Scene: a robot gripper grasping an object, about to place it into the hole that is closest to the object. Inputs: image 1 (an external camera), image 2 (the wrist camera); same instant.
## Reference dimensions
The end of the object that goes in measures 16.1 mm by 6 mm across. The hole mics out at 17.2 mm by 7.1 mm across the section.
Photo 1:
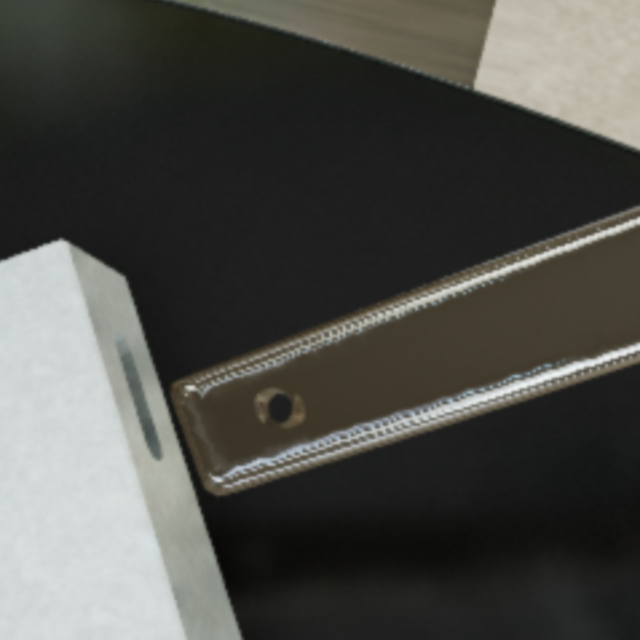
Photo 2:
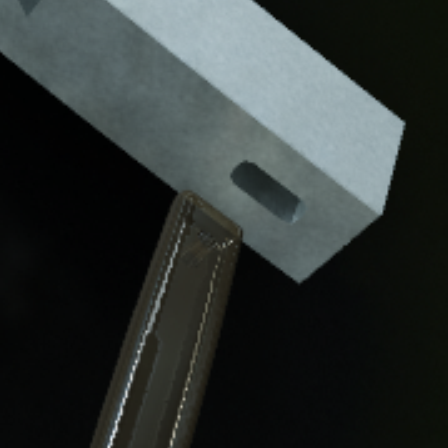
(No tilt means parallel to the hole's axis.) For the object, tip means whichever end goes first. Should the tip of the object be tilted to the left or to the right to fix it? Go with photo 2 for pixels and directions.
The tip should be tilted to the right.
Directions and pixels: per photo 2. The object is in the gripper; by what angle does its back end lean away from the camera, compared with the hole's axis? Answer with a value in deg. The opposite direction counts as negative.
-6
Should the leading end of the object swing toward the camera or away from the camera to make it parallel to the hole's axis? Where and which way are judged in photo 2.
toward
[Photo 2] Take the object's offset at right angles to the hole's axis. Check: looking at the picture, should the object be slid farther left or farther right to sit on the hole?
Farther right
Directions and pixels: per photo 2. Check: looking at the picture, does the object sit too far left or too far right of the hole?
Too far left
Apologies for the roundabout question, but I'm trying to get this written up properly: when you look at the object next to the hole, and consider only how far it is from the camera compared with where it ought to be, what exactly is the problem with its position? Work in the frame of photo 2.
It's too far from the camera
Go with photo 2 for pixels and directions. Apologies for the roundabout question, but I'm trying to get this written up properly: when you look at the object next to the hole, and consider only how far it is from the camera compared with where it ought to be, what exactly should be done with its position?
Move it closer to the camera
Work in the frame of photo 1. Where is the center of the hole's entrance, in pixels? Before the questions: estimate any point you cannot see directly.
[138, 394]
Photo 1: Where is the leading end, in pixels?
[188, 440]
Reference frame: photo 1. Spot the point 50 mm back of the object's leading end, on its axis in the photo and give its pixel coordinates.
[571, 303]
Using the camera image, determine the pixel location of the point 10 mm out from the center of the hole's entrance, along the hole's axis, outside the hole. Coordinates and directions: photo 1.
[211, 372]
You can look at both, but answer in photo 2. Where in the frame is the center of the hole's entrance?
[268, 192]
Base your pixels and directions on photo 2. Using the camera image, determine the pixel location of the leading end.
[209, 213]
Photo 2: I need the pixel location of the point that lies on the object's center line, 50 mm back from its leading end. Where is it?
[164, 369]
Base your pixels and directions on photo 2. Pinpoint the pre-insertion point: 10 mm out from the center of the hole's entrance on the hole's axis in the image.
[256, 222]
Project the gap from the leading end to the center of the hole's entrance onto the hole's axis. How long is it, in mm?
1.9 mm
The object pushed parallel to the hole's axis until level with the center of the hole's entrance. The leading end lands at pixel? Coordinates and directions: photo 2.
[211, 207]
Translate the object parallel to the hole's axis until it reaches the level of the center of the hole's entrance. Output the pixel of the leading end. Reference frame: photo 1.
[175, 444]
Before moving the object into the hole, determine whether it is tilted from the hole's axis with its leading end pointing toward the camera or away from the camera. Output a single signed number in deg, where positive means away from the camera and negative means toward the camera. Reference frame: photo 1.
7
